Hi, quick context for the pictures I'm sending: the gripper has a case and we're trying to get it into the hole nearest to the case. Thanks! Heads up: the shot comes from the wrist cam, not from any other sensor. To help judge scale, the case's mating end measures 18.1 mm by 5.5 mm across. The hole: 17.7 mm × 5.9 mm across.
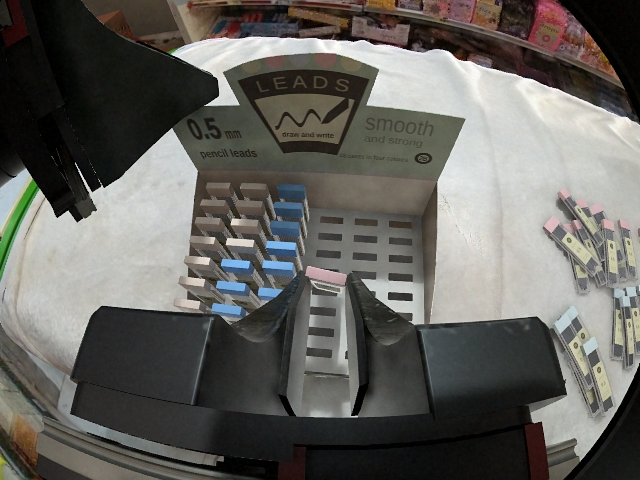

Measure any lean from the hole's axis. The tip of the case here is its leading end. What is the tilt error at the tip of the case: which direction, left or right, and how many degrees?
Right, 2°

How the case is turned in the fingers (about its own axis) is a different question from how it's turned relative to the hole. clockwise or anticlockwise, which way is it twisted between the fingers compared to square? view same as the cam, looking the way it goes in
clockwise

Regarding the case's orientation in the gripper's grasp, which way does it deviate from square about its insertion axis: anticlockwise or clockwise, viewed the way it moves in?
Clockwise

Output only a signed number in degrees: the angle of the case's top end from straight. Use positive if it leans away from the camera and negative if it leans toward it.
-13

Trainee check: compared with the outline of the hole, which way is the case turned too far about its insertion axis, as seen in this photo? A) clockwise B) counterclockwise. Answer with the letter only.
A

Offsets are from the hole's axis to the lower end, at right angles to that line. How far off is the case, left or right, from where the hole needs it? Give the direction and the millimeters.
4.1 mm right

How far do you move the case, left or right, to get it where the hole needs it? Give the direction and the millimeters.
4.1 mm left
